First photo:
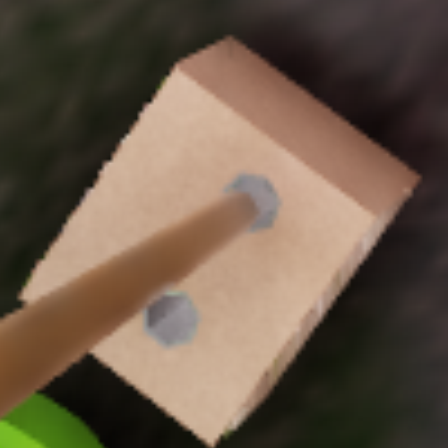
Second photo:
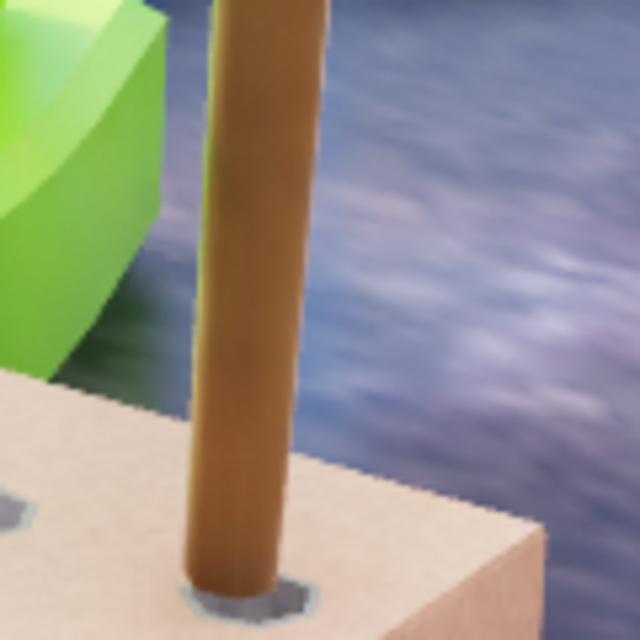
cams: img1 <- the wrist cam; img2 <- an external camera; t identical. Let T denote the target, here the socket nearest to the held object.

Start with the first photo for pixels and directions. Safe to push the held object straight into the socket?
No. Tilt the held object's back end 3° toward the bottom of the picture, pivoting on its leading end. Shift the held object 1.3 mm to the right and 0.8 mm toward the top of the picture. Then push it straight in.
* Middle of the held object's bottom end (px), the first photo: [237, 210]
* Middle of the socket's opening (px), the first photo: [250, 203]
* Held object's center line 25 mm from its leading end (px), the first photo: [182, 246]
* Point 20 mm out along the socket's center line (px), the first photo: [201, 239]
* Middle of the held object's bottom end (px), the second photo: [232, 576]
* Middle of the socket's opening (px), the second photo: [251, 596]
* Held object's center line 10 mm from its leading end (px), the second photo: [246, 377]
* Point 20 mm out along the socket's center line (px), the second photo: [261, 181]
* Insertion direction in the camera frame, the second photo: [-0.08, 0.85, 0.51]
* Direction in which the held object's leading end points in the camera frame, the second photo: [-0.13, 0.84, 0.53]
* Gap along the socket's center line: 0.4 mm
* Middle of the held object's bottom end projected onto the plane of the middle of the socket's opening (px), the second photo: [231, 583]
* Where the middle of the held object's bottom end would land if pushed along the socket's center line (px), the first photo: [238, 210]
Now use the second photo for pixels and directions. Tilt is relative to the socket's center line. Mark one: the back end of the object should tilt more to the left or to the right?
left
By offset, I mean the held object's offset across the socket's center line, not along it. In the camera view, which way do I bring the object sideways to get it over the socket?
To the right
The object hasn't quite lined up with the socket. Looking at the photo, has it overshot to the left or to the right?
It has overshot to the left.
